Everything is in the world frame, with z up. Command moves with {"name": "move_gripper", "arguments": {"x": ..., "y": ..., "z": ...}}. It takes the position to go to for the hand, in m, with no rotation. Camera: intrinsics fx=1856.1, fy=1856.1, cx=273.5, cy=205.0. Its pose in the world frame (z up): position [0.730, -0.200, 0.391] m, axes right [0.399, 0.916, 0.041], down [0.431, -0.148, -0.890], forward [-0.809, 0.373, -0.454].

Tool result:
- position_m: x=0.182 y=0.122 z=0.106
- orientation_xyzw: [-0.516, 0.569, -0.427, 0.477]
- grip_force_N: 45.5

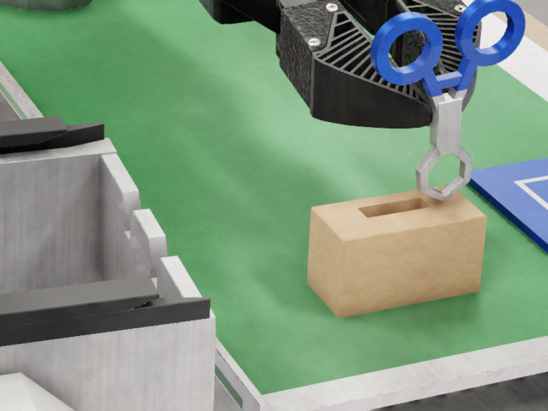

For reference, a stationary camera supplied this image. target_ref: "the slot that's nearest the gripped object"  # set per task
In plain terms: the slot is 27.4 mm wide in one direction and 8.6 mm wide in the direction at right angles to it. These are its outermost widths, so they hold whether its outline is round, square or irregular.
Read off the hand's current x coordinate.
0.182 m
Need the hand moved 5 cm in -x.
{"name": "move_gripper", "arguments": {"x": 0.132, "y": 0.122, "z": 0.106}}
